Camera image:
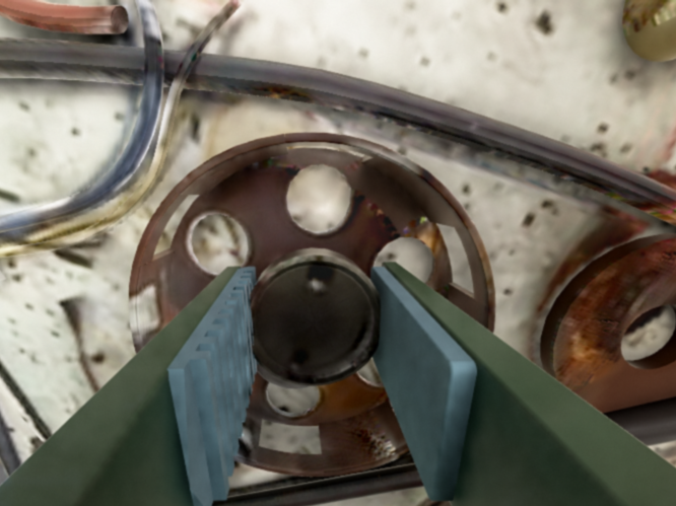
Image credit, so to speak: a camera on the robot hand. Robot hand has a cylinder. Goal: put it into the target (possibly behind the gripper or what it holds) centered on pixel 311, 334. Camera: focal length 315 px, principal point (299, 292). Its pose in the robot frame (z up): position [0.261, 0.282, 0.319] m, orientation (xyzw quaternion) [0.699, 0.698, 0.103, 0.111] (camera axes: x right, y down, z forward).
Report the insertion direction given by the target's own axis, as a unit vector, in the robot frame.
[0.00, 0.00, -1.00]
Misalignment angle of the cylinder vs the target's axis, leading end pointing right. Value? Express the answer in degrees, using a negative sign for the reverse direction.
0.0
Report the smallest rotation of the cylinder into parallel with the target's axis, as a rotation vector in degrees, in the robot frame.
[0, 0, 0]
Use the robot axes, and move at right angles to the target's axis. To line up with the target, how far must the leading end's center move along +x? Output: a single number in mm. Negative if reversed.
+7.5
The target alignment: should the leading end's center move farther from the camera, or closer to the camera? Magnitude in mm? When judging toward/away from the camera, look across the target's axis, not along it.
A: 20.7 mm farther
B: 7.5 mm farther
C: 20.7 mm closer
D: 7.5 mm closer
B
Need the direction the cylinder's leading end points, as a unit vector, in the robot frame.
[0.00, 0.00, -1.00]
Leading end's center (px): (311, 309)
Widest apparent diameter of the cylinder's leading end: 124 px
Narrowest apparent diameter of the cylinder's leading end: 114 px
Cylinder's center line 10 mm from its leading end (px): (313, 324)
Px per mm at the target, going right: 3.7
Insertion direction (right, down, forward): [0.01, -0.30, 0.95]
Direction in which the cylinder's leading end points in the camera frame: [0.01, -0.30, 0.95]
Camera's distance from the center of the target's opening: 8.7 cm
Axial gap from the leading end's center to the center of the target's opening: 0.8 mm
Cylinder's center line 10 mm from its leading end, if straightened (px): (313, 324)
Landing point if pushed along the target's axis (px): (311, 308)
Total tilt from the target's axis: 0.1°
